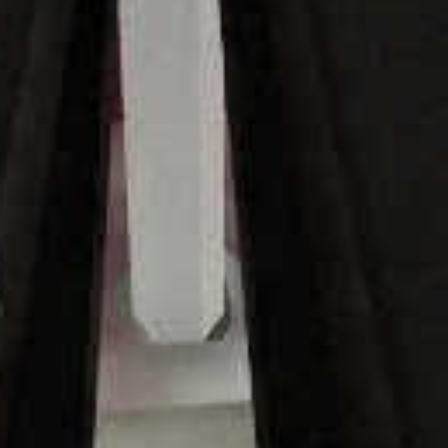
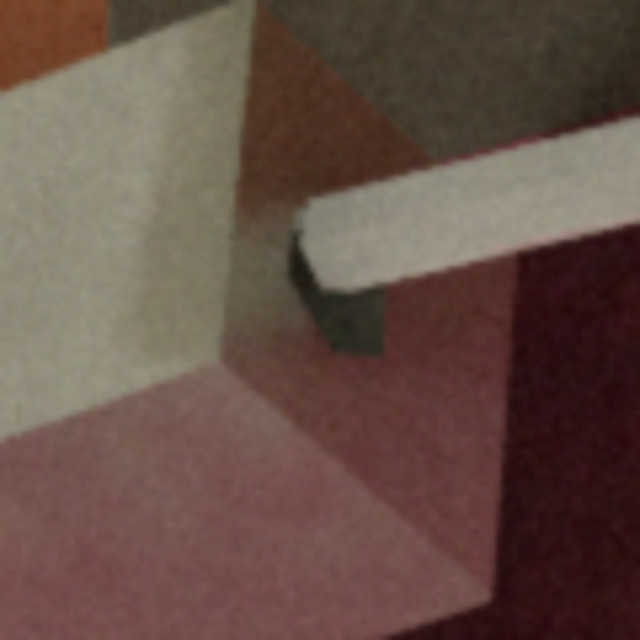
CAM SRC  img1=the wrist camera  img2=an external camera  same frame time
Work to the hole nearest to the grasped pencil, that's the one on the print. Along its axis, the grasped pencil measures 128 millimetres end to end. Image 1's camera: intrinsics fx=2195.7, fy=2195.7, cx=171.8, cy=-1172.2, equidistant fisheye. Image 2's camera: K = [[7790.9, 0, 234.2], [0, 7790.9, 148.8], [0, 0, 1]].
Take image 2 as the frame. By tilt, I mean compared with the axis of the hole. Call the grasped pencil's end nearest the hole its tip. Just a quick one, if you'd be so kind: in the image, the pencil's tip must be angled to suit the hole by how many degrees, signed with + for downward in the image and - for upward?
+5°
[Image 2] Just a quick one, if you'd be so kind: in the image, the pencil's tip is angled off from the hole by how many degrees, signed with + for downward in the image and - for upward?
-5°
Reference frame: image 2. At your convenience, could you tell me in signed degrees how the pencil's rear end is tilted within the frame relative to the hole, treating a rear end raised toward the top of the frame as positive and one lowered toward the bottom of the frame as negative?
-5°
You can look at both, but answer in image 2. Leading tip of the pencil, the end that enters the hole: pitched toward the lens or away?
Away
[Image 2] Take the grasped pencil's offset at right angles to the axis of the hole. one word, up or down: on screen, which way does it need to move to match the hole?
down
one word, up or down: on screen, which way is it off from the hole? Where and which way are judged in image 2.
up
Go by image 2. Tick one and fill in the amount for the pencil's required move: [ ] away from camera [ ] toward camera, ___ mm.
Away from camera, 2.3 mm
